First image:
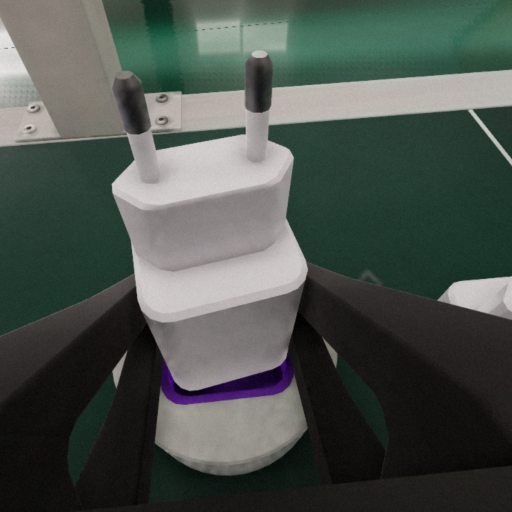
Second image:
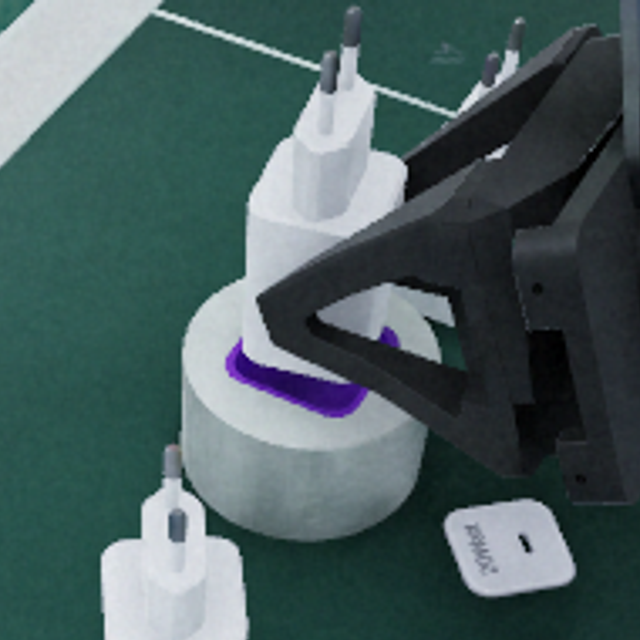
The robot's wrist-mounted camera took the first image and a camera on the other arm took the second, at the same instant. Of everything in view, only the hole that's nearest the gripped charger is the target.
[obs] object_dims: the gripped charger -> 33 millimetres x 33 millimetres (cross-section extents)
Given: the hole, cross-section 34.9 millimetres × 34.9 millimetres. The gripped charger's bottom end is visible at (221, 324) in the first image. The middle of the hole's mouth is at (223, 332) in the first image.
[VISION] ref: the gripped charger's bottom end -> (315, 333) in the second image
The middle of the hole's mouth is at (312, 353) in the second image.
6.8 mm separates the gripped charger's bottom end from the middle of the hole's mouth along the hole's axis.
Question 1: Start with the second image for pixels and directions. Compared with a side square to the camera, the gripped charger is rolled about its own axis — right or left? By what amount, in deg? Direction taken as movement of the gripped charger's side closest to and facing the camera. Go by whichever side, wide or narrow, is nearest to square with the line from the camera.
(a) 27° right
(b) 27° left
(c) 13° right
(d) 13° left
d
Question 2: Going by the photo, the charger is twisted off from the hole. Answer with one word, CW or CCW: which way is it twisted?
CCW
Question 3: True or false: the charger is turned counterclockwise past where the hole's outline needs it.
True
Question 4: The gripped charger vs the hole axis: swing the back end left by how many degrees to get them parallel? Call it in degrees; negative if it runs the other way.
-1
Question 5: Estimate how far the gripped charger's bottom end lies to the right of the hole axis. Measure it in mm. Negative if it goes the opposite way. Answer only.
0.1
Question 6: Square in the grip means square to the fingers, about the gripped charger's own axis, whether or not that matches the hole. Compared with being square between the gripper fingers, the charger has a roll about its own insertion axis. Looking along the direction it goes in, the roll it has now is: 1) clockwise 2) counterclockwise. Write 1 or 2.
2
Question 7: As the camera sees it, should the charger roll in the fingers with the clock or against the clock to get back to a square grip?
with the clock
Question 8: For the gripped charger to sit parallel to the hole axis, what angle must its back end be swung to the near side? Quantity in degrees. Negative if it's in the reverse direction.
1
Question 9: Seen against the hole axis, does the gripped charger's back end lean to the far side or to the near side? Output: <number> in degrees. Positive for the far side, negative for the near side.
1
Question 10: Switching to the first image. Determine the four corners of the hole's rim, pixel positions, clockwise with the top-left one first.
(168, 288), (270, 278), (289, 385), (167, 398)
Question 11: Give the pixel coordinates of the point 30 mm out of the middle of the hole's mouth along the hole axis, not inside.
(218, 286)
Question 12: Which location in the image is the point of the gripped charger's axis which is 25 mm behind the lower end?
(217, 281)
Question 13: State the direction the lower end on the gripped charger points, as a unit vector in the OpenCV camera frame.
[0.02, 0.63, 0.78]
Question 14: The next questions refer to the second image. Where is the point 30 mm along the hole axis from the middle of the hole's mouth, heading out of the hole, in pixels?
(324, 258)
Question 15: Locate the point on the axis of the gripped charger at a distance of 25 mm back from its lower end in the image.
(322, 252)
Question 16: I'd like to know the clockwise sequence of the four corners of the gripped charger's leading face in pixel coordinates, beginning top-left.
(274, 281), (391, 308), (357, 389), (236, 360)
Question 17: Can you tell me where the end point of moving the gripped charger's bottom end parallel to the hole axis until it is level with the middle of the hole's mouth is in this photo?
(312, 354)
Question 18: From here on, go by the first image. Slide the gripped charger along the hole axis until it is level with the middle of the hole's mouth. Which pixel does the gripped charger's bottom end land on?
(222, 333)
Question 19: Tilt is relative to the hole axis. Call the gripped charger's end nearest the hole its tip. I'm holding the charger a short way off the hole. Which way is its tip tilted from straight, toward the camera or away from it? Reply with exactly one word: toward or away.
toward
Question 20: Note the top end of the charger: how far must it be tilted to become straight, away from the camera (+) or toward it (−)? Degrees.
-2°
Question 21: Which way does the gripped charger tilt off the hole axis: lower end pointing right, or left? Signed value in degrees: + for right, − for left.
0
